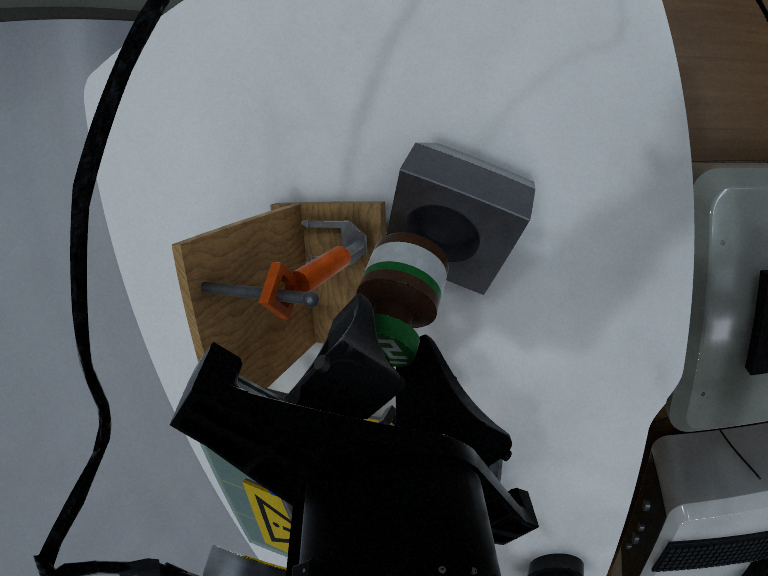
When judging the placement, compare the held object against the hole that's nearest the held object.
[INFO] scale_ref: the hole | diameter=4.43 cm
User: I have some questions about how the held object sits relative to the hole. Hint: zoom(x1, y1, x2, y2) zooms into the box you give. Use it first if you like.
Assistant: zoom(350, 180, 580, 410)
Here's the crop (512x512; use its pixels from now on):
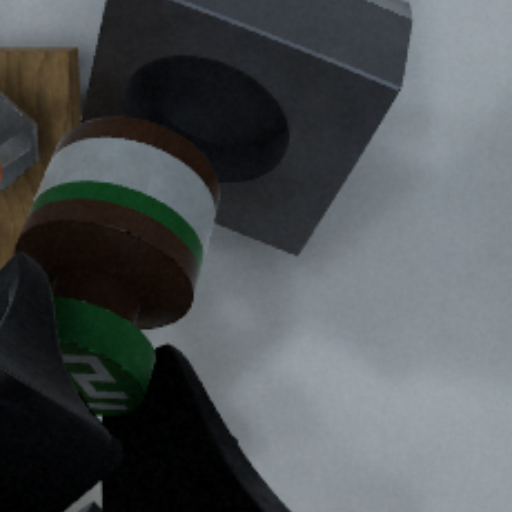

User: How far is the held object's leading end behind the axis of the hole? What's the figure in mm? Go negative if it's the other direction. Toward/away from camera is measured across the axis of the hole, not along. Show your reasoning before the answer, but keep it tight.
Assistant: Leading end at (137, 173), hole at (204, 123)
Gap along the axis ≈ 19.8 mm
Pushed straight in, it lands at (162, 118)
Its miss has a component of 12.4 px away from the viewer
Scale that way ≈ 2.6 px/mm
Offset = 12.4 / 2.6 = 4.8 mm
So: 4.8

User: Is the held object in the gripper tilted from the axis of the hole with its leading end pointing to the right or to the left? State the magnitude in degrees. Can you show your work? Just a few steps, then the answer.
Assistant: Leading end at (137, 173)
50 mm back along its center line: (79, 347)
If it were straight, that would be at (62, 342)
The difference has a component of 16.8 px to the right
At about 4.65 px/mm, that's 16.8 / 4.65 = 3.6 mm
Its rear end leans asin(3.6 / 50) = 4° that way, so its leading end points to the left
So: Left, 4°

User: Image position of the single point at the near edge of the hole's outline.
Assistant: (229, 65)

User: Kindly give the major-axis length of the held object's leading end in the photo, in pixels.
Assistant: 168 px

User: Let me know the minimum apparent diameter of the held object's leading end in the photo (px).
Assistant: 104 px

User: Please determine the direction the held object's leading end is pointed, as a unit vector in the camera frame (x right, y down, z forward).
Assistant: [0.29, -0.79, 0.55]

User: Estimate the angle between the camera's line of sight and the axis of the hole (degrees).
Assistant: 48°

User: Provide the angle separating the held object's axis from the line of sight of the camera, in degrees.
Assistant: 52°
